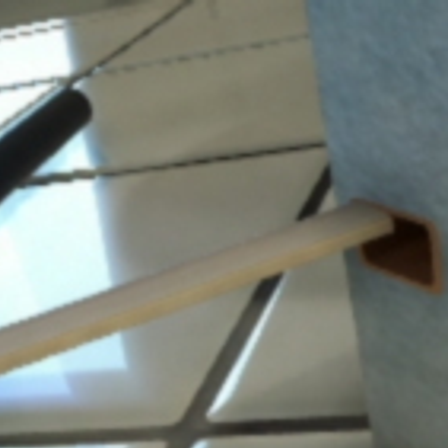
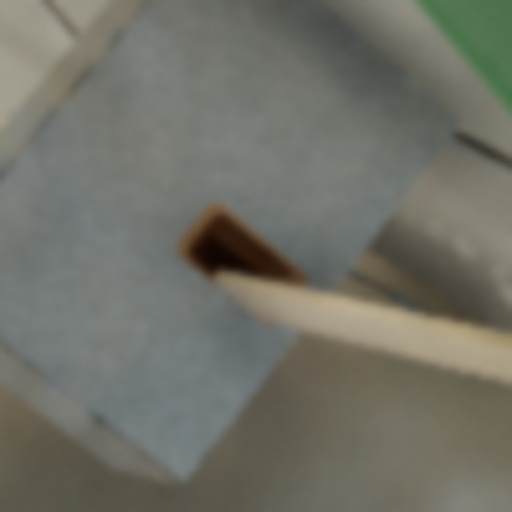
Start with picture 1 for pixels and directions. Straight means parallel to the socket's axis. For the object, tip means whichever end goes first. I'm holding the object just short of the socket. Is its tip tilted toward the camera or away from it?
Toward the camera.
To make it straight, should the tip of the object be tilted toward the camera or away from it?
The tip should be tilted 9° away from the camera.
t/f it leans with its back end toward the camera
false
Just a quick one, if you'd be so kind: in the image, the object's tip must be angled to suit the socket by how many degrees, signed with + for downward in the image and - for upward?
-4°
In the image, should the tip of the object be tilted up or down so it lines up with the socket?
up
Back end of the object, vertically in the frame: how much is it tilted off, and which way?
4°, up
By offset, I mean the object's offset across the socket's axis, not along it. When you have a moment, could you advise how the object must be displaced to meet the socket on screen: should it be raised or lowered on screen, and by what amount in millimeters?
Lowered, 3 mm
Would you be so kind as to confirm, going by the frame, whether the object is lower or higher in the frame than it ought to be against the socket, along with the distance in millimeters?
Higher, 3 mm
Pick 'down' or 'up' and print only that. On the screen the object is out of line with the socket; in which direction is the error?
up
